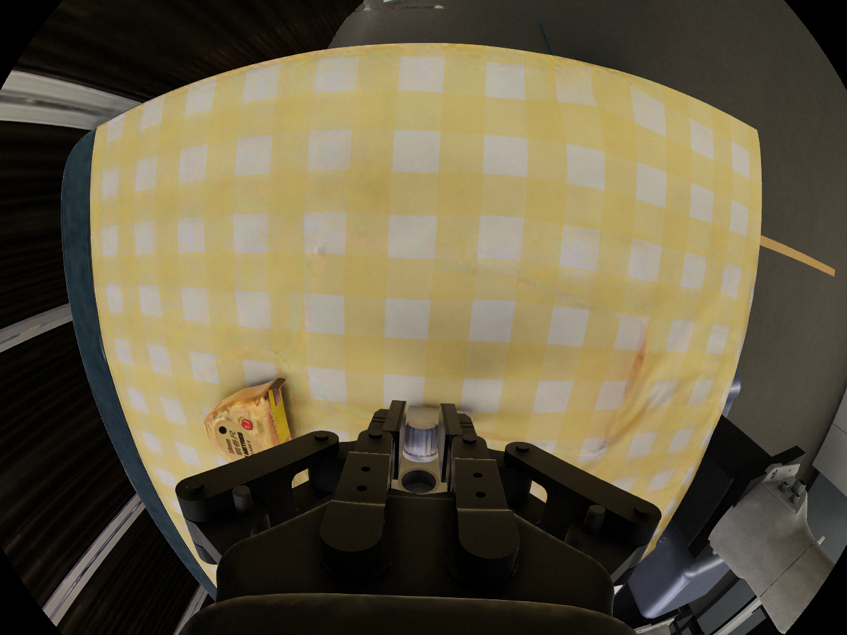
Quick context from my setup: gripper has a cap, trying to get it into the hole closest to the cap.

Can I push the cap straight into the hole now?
Not yet. Swing the cap's rear end 13° to the near side, pivoting on its leading end. Then guide it straight in.
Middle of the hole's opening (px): (418, 481)
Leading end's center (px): (420, 454)
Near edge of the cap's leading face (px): (420, 462)
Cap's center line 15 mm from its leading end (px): (422, 426)
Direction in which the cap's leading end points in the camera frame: [-0.05, 1.00, 0.05]
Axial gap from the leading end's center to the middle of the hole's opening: 19.4 mm
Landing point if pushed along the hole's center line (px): (419, 481)
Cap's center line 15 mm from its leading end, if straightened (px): (421, 429)
